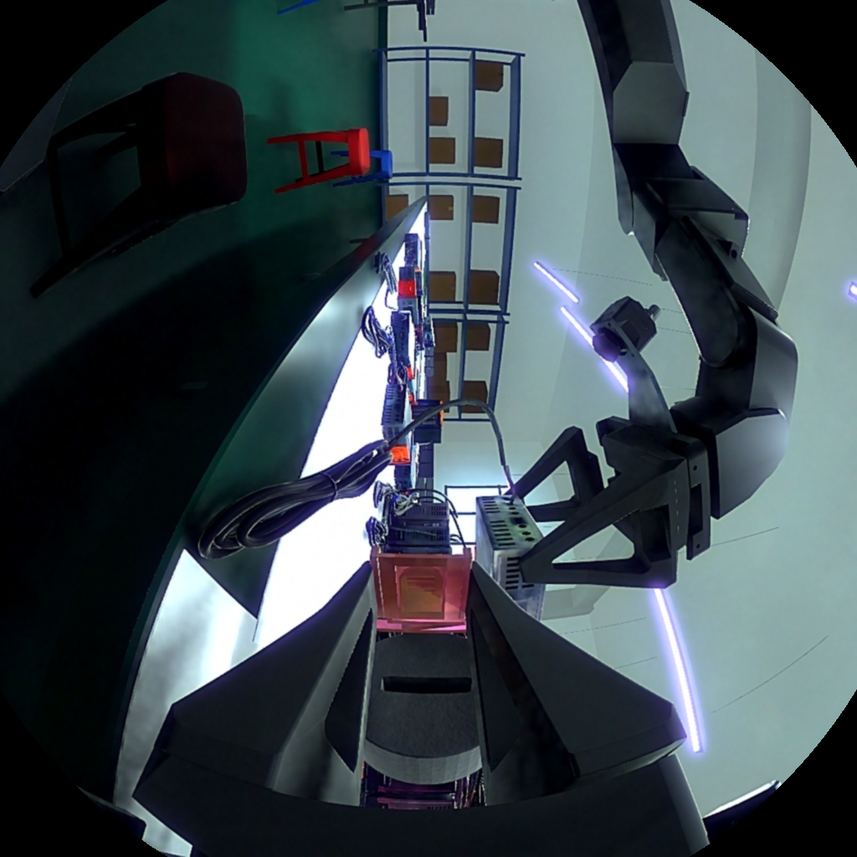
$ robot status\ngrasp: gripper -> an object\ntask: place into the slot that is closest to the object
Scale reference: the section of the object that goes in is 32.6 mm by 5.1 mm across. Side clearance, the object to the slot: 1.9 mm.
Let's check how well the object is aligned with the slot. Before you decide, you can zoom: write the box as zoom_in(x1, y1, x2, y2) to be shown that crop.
zoom_in(230, 500, 500, 770)
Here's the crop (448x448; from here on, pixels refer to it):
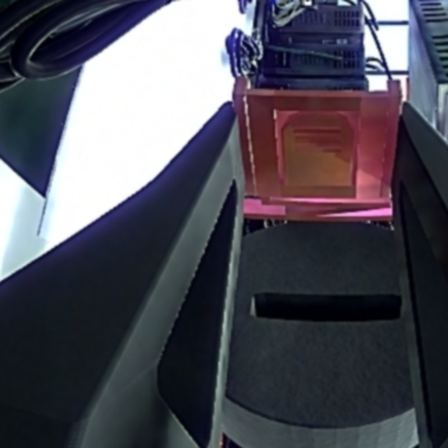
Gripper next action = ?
Tilt the object's back end 11 degrees farther from the camera, pivoting on its leading end. Shift the object 0.0020 m right. Then slide it straight in.
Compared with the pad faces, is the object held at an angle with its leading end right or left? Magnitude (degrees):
Right, 1 degree
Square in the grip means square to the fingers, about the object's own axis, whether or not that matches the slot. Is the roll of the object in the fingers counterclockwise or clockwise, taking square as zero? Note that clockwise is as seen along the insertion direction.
Clockwise
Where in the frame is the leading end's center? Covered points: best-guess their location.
(318, 213)
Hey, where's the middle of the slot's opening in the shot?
(327, 307)
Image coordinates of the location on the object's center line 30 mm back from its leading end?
(317, 113)
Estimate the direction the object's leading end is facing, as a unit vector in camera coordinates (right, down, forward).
[0.00, 0.94, 0.34]
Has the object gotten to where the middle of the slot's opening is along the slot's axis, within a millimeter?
No
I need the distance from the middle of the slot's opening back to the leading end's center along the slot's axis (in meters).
0.0333 m
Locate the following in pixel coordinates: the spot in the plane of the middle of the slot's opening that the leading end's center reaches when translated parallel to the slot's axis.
(319, 308)
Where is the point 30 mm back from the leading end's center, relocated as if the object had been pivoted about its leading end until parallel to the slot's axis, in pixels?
(318, 94)
